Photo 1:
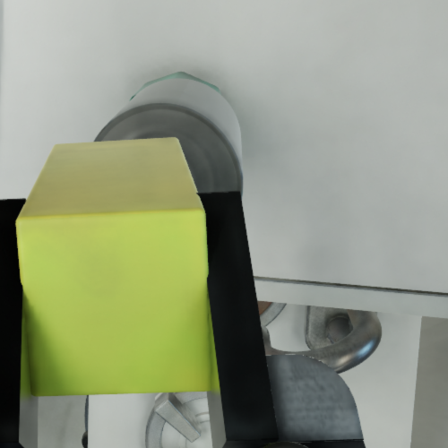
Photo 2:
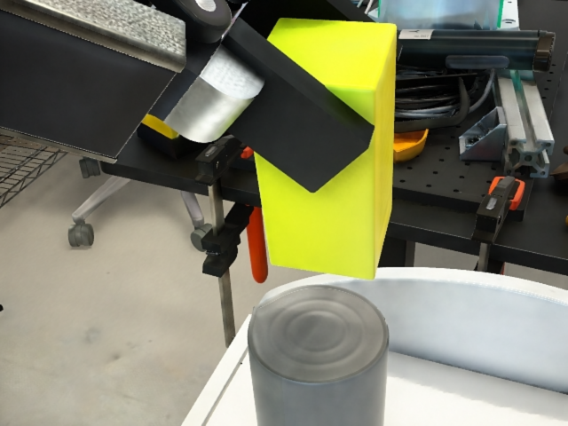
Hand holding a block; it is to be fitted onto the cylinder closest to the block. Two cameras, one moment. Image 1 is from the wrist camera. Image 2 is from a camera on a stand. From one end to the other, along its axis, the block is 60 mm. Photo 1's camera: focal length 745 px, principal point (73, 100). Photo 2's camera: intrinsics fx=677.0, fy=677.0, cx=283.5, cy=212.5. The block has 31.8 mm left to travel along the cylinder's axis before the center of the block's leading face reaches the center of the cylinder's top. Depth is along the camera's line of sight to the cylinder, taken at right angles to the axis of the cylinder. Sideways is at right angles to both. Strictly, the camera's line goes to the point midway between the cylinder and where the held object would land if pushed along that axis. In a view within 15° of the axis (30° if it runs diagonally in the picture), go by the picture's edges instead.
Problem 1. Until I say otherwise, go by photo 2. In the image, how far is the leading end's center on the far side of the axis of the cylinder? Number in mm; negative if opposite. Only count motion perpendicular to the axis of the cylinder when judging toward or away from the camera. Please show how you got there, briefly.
Photo 2: leading end at (332, 237), cylinder at (315, 329)
Photo 1: leading end at (119, 201), cylinder at (160, 184)
Let g be the gap along the axis, d the offset away from photo 2's camera, and s the offset to the right in photo 2
s ≈ 5.7 mm
In photo 2 it looks 26.0 mm out along the axis: 0.71 g + 0.7 d - 0.01 s = 26.0
In photo 1 it looks -7.4 mm across the axis (right is positive): -0.78 d - 0.62 s = -7.4
Solving: g = 31.8 mm, d = 5.0 mm
Answer: 5.0
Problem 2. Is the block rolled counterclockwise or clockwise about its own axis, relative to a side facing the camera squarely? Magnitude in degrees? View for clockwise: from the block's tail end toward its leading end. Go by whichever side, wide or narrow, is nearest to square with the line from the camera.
Clockwise, 15 degrees
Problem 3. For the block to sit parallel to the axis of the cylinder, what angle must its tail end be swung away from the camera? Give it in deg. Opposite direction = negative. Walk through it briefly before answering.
If it were straight, the block would be seen about 53° from end-on
It's seen about 45° from end-on
Its tail end leans 53 - 45 = 8° closer to the camera, so its leading end points farther from the camera
Answer: 8
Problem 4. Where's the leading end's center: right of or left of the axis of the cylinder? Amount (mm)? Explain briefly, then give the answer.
Leading end at (332, 237), cylinder at (315, 329)
Gap along the axis ≈ 31.8 mm
Pushed straight on, it lands at (333, 317)
Its miss has a component of 18.2 px right
Scale that way ≈ 3.21 px/mm
Offset = 18.2 / 3.21 = 5.7 mm
Answer: Right, 5.7 mm
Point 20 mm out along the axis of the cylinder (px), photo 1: (152, 204)
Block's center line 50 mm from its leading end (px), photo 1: (116, 281)
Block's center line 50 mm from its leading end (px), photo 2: (324, 88)
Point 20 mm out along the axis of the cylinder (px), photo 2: (314, 279)
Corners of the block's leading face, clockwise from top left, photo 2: (296, 197), (392, 209), (374, 282), (269, 266)
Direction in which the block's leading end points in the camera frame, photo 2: [0.09, 0.73, 0.68]
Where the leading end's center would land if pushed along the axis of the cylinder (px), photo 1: (137, 169)
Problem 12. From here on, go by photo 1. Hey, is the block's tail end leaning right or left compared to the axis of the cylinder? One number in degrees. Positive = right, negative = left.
7
